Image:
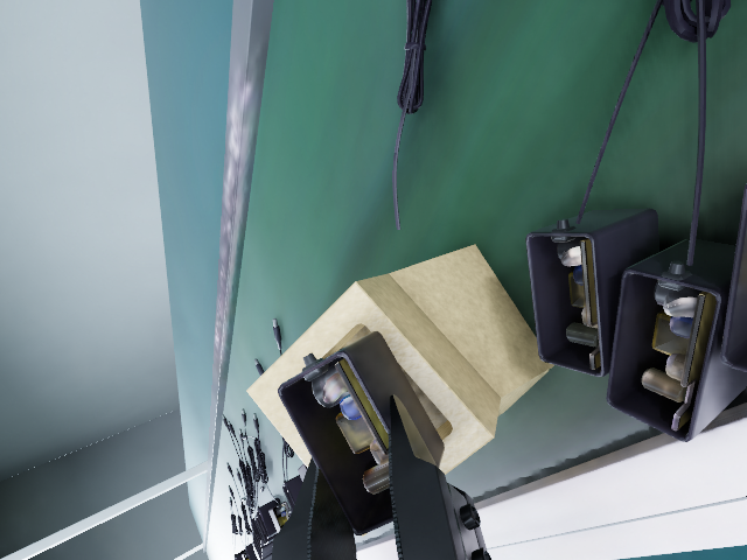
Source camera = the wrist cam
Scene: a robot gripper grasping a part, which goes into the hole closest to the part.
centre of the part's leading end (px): [383, 402]
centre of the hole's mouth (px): [380, 396]
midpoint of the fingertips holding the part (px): [361, 414]
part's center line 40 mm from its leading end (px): [349, 444]
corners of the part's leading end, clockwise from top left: [322, 360], [379, 327], [448, 448], [387, 477]
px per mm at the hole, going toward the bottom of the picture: 2.6
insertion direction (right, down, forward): [0.32, -0.08, 0.95]
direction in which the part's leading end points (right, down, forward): [0.27, -0.04, 0.96]
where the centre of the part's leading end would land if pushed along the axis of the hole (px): [384, 401]
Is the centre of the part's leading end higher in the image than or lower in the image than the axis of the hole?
lower
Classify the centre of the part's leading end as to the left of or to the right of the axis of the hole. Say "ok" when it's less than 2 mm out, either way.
ok
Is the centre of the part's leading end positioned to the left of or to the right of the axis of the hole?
right
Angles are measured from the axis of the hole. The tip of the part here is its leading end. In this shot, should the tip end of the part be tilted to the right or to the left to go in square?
It should be tilted to the right.
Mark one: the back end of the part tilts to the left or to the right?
right
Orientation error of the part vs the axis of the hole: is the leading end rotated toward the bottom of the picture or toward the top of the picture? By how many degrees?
down, 2.4°
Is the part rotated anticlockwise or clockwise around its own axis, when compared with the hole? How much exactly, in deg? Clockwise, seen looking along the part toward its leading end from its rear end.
clockwise, 12.2°
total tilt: 3.9°
